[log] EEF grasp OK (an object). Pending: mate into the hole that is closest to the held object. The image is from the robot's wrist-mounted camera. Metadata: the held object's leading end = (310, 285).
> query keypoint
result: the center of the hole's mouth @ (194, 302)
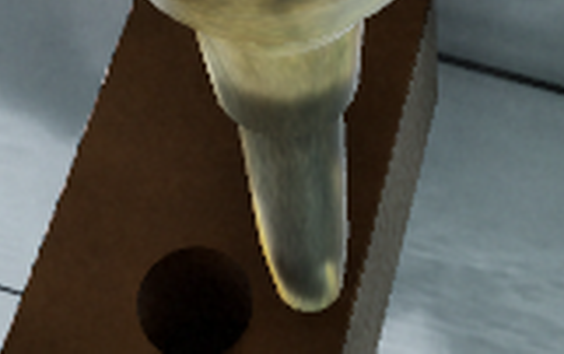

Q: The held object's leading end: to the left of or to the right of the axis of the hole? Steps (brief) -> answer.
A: Leading end at (310, 285), hole at (194, 302)
Gap along the axis ≈ 0.7 mm
Pushed straight in, it lands at (310, 289)
Its miss has a component of 116.3 px to the right
Scale that way ≈ 11.7 px/mm
Offset = 116.3 / 11.7 = 9.9 mm
Final answer: right

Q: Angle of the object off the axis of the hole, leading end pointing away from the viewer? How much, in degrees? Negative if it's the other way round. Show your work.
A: If it were straight, the object would be seen about 24° from end-on
It's seen about 30° from end-on
Its tail end leans 30 - 24 = 6° away from the viewer, so its leading end points toward the viewer
Final answer: -6

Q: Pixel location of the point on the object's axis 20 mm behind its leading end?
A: (290, 148)

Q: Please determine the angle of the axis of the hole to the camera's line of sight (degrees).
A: 25

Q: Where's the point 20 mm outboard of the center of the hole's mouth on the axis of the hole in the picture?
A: (166, 191)

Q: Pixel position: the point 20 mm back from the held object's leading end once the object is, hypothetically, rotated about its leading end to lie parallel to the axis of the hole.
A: (294, 172)

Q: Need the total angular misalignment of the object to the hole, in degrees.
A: 6
